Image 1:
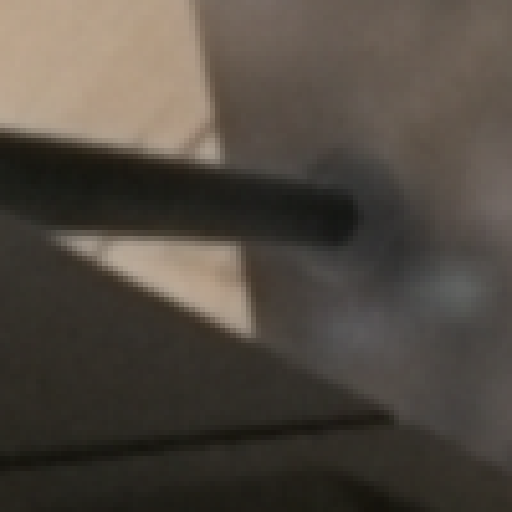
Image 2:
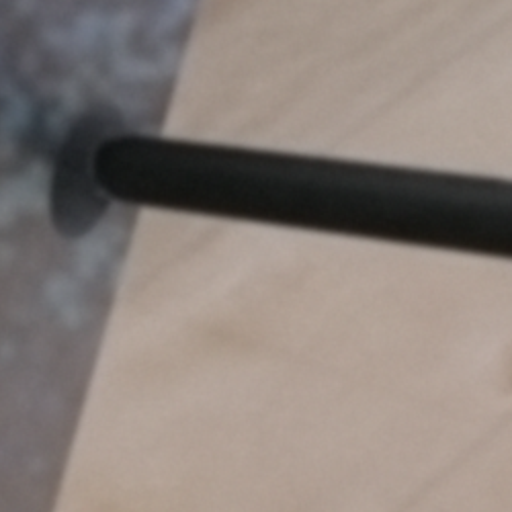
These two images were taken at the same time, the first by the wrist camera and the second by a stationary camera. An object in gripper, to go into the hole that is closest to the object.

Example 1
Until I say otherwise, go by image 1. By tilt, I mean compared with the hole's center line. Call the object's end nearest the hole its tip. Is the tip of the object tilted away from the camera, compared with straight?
Yes
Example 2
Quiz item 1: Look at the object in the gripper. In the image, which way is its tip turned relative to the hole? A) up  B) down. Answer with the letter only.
A
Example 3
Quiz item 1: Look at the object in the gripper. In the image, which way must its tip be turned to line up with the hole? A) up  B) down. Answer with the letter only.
B
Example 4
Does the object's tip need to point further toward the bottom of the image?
Yes
